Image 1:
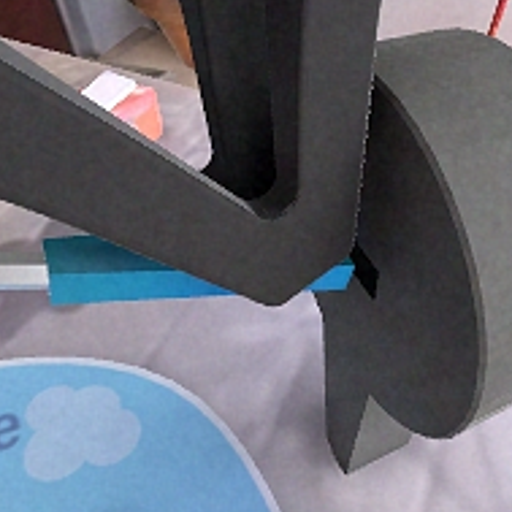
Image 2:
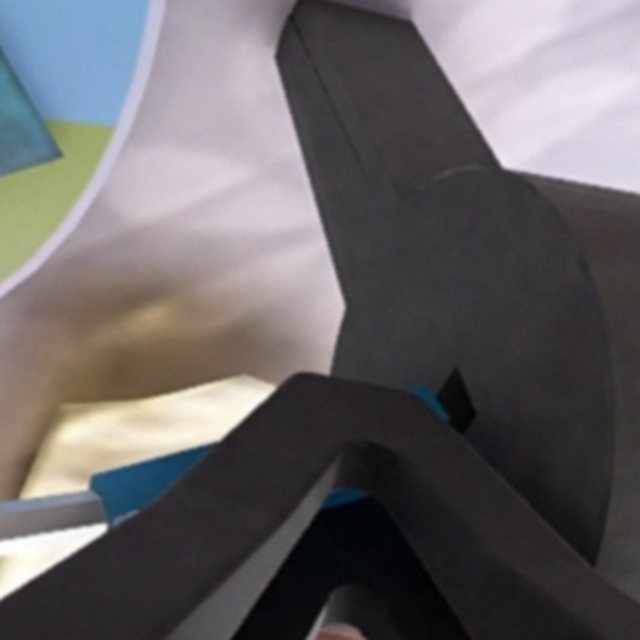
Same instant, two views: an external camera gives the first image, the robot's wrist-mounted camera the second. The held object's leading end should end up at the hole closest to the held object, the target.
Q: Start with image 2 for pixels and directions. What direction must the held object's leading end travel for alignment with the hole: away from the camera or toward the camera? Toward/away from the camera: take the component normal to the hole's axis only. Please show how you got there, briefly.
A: Image 2: leading end at [419, 438], hole at [436, 433]
Image 1: leading end at [331, 249], hole at [352, 254]
Let g be the gap along the axis, d the offset away from image 2's camera, and s the offset downward in image 2
s ≈ 0.6 mm
In image 2 it looks 1.9 mm out along the axis: 0.86 g + 0.51 d = 1.9
In image 1 it looks -1.9 mm across the axis (down is positive): 1.0 d + 0.01 s = -1.9
Solving: g = 3.3 mm, d = -1.9 mm
Final answer: away
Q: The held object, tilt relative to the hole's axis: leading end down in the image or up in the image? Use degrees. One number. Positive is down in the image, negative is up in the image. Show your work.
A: Leading end at [419, 438]
30 mm back along its center line: [191, 492]
If it were straight, that would be at [160, 426]
The difference has a component of 62.5 px down in the image
At about 10.28 px/mm, that's 62.5 / 10.28 = 6.1 mm
Its rear end leans asin(6.1 / 30) = 12° that way, so its leading end points up in the image
Final answer: -12
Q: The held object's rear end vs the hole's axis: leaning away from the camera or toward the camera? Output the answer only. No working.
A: toward
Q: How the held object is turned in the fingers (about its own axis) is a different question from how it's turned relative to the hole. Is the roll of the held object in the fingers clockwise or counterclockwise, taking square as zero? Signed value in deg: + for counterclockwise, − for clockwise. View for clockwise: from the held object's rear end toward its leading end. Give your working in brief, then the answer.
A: Across its leading end, its midline runs from [408, 422] to [431, 454]
Square in the fingers, that would run from [406, 425] to [433, 451]
So it's rolled about 13° clockwise
Final answer: -13
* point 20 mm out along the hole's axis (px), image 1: [234, 295]
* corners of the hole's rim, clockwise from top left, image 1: [331, 208], [379, 272], [374, 303], [329, 239]
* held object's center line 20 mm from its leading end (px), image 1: [208, 257]
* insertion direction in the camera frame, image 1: [0.89, -0.30, 0.33]
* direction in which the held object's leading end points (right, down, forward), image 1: [0.86, -0.06, 0.50]
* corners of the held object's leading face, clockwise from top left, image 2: [434, 383], [458, 416], [405, 491], [383, 458]
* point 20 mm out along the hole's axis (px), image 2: [276, 425]
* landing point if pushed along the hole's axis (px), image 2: [444, 439]
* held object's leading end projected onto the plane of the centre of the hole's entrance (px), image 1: [349, 242]
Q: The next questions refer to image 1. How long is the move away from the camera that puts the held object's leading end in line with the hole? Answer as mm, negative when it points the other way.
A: 0.6
